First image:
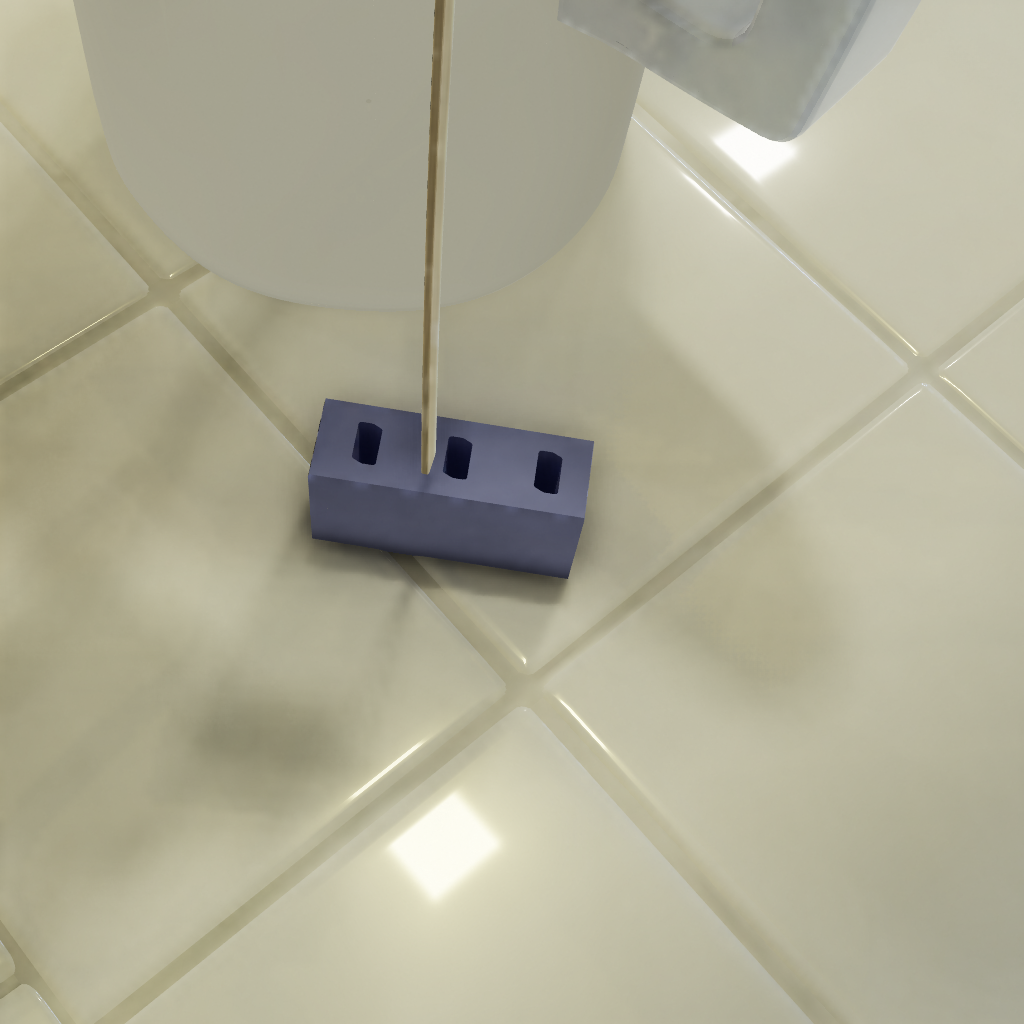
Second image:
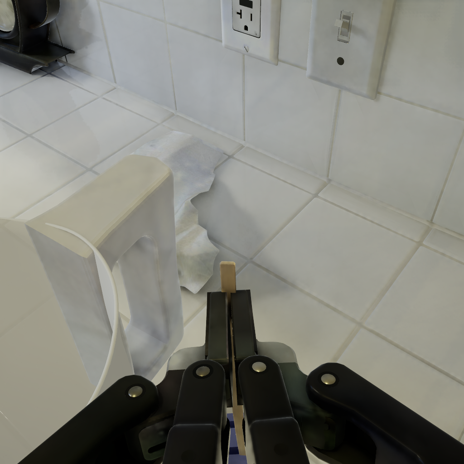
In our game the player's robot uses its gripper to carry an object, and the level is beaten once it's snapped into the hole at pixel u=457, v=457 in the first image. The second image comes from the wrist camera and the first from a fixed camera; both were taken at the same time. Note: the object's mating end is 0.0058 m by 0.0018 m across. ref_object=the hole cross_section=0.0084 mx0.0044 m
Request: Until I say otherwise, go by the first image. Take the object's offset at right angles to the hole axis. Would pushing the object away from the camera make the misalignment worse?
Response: No
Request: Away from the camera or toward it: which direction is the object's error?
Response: Toward the camera.
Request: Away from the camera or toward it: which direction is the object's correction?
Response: Away from the camera.
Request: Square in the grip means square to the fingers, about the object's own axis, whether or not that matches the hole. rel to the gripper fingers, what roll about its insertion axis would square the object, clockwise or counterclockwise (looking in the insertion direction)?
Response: counterclockwise
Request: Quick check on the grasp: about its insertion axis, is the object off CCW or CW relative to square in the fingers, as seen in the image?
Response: CW
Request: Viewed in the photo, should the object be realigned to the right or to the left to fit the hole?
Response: Right
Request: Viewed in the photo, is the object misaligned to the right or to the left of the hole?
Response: Left
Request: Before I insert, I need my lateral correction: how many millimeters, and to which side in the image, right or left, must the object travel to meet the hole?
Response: 5.1 mm, right
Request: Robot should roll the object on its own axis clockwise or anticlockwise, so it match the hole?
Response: anticlockwise
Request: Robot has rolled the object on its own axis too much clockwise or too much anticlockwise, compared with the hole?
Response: clockwise
